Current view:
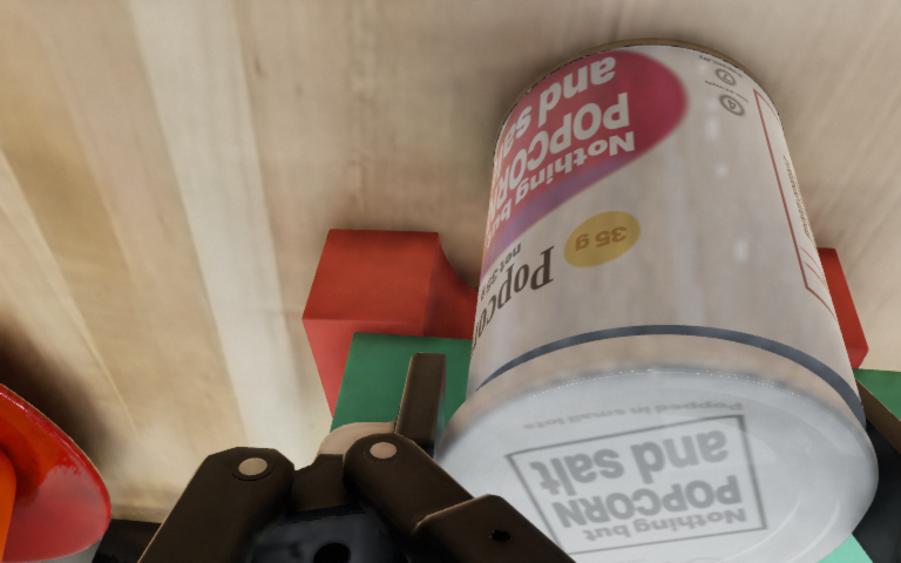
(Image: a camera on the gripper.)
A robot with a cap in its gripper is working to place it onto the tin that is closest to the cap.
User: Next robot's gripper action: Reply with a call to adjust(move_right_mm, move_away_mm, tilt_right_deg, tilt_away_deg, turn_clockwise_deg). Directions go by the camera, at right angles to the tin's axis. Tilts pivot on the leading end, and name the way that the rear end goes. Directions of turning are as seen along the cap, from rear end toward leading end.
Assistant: adjust(3.1, -0.9, -4, 5, 0)
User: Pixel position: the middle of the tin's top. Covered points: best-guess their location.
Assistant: x=653, y=445
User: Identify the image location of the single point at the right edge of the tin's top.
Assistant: x=865, y=442
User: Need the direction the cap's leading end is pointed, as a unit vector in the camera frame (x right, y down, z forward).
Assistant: [0.06, -0.67, 0.74]
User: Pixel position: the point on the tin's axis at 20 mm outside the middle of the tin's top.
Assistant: x=661, y=546
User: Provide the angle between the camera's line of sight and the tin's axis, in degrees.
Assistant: 60
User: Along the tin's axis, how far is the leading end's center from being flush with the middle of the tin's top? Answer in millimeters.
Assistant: 6.0 mm
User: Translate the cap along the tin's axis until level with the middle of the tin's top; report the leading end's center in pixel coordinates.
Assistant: x=637, y=448
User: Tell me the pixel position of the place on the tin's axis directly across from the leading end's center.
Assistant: x=655, y=473
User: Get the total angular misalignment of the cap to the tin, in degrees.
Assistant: 7
